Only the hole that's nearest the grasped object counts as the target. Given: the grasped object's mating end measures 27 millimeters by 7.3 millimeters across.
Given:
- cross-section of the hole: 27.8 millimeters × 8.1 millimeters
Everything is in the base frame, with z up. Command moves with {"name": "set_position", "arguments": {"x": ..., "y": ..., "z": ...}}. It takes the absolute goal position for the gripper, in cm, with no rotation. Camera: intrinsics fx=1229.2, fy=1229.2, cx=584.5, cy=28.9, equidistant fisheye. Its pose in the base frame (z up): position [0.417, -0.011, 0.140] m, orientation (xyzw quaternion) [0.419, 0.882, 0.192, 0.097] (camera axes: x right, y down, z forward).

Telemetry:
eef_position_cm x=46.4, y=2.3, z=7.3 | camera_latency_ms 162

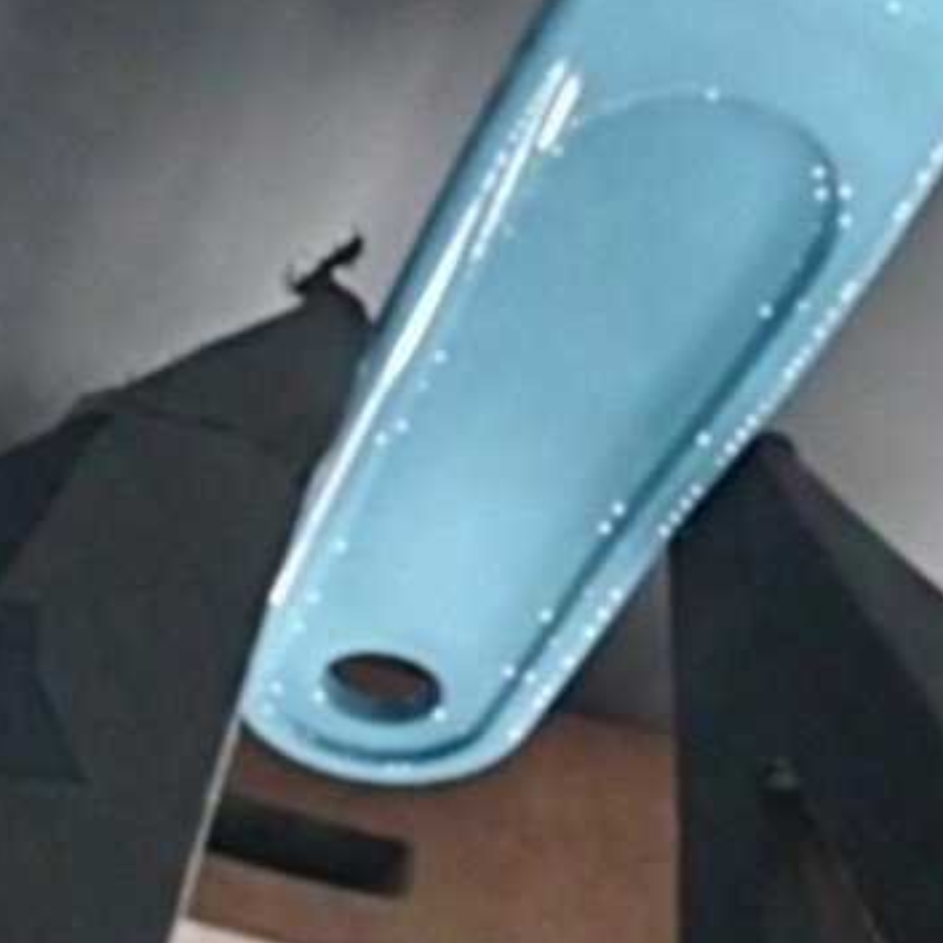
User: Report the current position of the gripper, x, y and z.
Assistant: x=46.4, y=2.3, z=7.3
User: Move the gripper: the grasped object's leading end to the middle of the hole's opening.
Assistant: {"name": "set_position", "arguments": {"x": 48.7, "y": 3.0, "z": 7.3}}
